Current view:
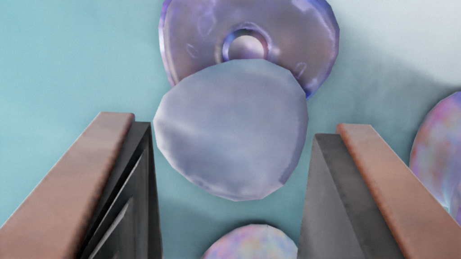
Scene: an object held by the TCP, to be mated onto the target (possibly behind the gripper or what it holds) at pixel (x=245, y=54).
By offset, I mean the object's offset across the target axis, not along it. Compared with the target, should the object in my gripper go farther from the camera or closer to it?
It should go closer to the camera.

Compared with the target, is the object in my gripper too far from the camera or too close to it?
It's too far from the camera.

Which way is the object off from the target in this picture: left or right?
left

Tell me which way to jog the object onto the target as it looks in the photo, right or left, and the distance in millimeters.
Right, 2.4 millimeters

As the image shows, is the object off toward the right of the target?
No
